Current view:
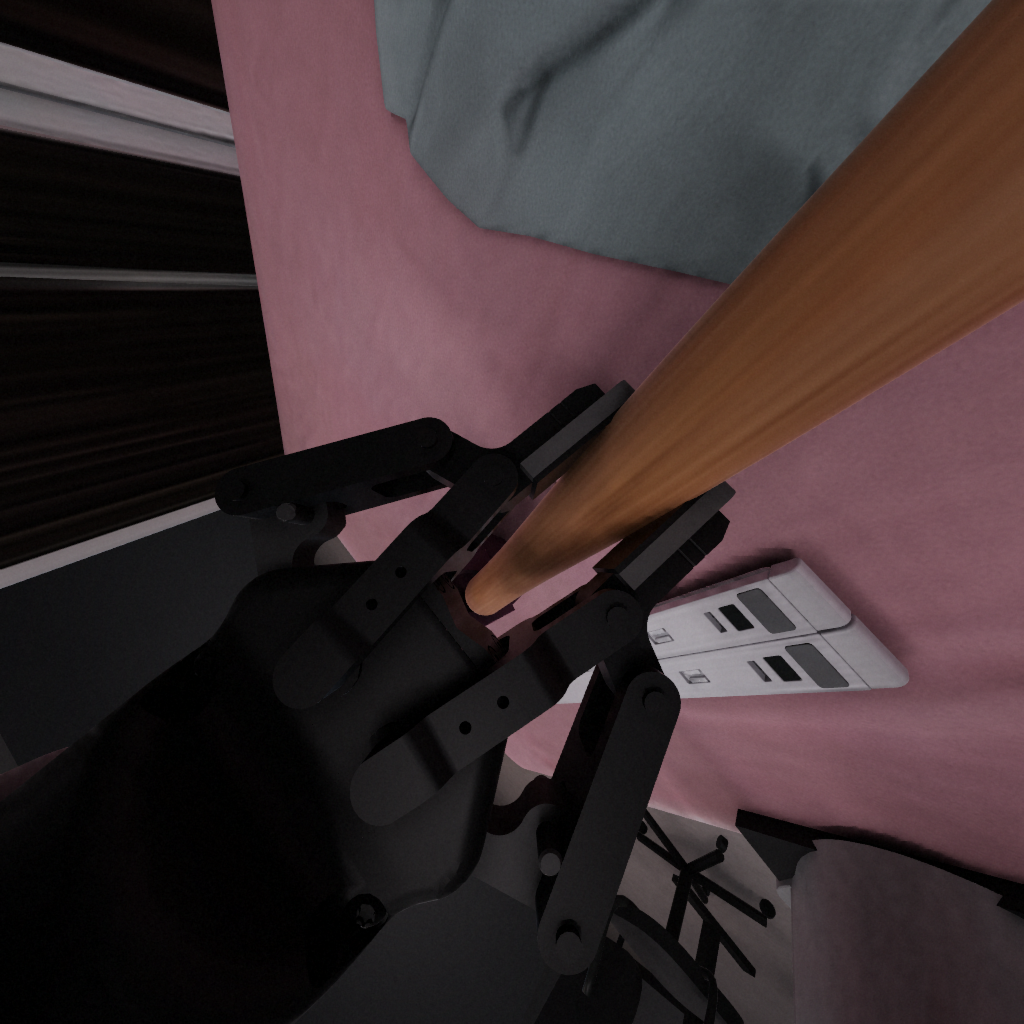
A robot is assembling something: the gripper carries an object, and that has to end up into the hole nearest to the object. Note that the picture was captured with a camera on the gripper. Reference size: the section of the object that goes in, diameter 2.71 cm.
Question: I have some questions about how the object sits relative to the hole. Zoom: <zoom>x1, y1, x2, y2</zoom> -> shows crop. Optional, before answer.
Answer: <zoom>430, 510, 550, 630</zoom>
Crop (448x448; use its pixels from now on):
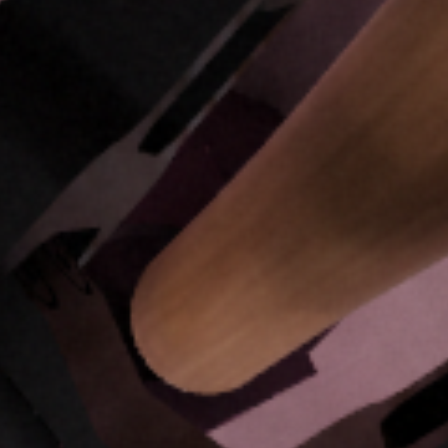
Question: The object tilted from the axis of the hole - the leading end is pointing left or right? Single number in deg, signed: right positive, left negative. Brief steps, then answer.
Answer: Leading end at (202, 317)
50 mm back along its center line: (301, 237)
If it were straight, that would be at (272, 265)
The difference has a component of 29.0 px right
At about 6.76 px/mm, that's 29.0 / 6.76 = 4.3 mm
Its rear end leans asin(4.3 / 50) = 5° that way, so its leading end points left
Answer: -5
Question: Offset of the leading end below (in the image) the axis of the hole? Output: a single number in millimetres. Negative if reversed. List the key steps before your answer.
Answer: Leading end at (202, 317), hole at (149, 299)
Gap along the axis ≈ 4.3 mm
Pushed straight in, it lands at (198, 321)
Its miss has a component of 19.4 px down in the image
Scale that way ≈ 5.62 px/mm
Offset = 19.4 / 5.62 = 3.5 mm
Answer: 3.5
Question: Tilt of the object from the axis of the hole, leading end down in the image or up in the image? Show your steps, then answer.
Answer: Leading end at (202, 317)
50 mm back along its center line: (301, 237)
If it were straight, that would be at (272, 265)
The difference has a component of 31.1 px up in the image
At about 6.99 px/mm, that's 31.1 / 6.99 = 4.4 mm
Its rear end leans asin(4.4 / 50) = 5° that way, so its leading end points down in the image
Answer: down
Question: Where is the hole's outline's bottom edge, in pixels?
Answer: (145, 381)
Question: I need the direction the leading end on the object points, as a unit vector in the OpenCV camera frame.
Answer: [-0.36, 0.45, 0.82]
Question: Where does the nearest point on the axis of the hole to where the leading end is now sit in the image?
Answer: (153, 295)
